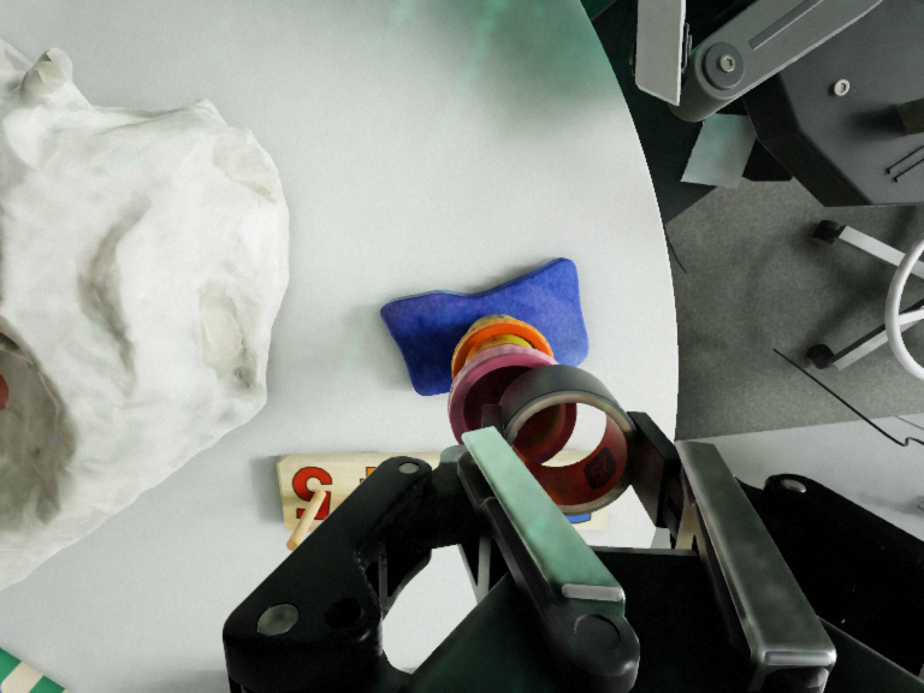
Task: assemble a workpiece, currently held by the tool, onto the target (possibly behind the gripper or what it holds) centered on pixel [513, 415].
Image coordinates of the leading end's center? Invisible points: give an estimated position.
(556, 421)
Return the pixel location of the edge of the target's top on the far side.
(532, 469)
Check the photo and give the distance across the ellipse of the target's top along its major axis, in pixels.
129 px
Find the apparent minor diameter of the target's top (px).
116 px
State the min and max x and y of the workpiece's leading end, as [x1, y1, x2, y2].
[495, 364, 617, 476]
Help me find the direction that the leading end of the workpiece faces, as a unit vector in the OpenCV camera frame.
[0.03, -0.26, 0.96]
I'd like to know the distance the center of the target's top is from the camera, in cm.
17.8 cm
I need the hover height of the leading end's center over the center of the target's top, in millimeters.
2.7 mm
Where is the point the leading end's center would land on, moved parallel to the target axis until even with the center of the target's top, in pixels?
(554, 418)
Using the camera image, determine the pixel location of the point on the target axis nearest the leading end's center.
(513, 418)
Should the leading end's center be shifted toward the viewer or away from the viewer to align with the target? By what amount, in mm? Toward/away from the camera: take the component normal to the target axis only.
toward, 6.7 mm
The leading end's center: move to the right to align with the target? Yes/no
no
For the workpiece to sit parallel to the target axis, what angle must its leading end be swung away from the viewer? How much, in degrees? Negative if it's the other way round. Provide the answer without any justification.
-0.8
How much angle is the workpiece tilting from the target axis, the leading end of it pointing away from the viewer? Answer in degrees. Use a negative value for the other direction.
0.8
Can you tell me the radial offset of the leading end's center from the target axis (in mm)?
16.2 mm
